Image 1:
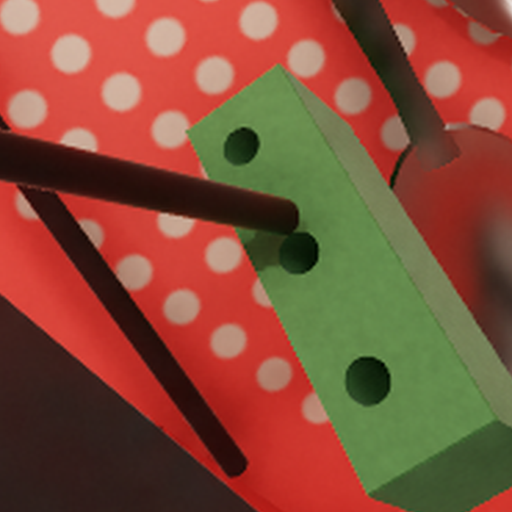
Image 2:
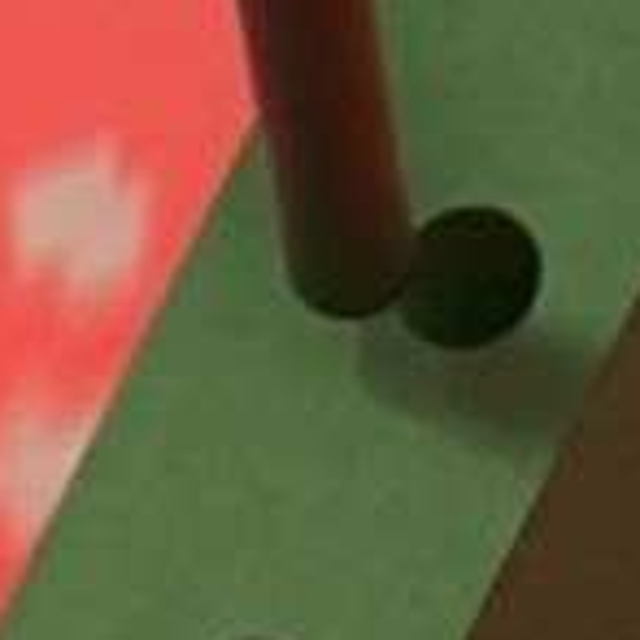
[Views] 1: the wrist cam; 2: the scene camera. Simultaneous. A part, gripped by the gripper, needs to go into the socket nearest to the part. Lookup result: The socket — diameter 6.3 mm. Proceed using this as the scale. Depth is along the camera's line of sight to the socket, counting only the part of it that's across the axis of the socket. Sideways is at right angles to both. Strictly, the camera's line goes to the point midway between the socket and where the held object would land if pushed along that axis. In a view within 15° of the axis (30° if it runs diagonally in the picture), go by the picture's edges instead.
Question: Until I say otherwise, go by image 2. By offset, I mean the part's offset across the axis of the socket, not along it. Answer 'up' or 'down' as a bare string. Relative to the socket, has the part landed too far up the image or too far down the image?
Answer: down
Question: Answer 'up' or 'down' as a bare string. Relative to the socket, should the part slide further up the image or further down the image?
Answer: up
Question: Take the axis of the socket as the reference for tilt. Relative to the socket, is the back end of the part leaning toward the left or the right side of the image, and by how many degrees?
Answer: Toward the right side, 12 degrees
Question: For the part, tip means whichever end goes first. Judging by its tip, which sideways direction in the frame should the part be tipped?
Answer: Right
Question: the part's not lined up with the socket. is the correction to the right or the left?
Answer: to the right
